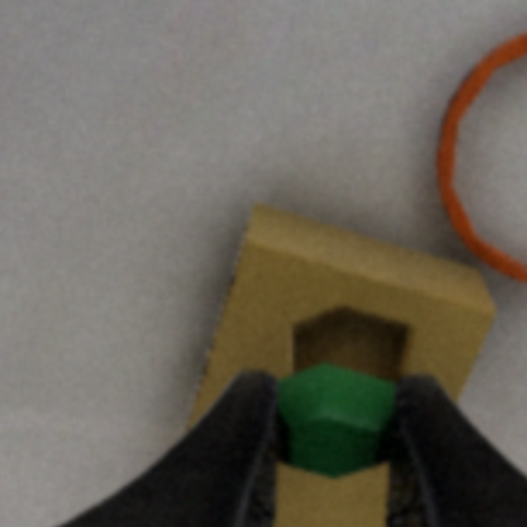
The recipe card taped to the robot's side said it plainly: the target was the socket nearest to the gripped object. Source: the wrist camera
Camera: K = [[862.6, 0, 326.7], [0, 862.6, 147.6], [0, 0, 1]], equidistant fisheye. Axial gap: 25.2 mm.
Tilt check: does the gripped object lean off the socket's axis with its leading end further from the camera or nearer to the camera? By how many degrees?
1° further

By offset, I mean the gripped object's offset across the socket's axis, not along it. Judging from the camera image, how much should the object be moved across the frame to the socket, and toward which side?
2.7 mm toward the right

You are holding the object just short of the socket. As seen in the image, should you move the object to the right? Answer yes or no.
Yes

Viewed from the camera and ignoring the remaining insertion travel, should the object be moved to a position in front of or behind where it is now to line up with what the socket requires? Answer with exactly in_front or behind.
behind

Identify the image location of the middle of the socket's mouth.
(348, 358)

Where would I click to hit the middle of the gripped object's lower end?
(332, 402)

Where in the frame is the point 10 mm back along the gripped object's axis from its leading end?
(332, 437)

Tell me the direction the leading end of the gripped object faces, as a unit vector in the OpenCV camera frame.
[0.01, -0.22, 0.97]

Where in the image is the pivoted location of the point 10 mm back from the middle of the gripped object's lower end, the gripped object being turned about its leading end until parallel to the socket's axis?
(332, 438)

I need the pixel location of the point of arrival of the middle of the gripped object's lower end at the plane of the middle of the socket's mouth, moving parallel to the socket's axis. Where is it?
(332, 330)
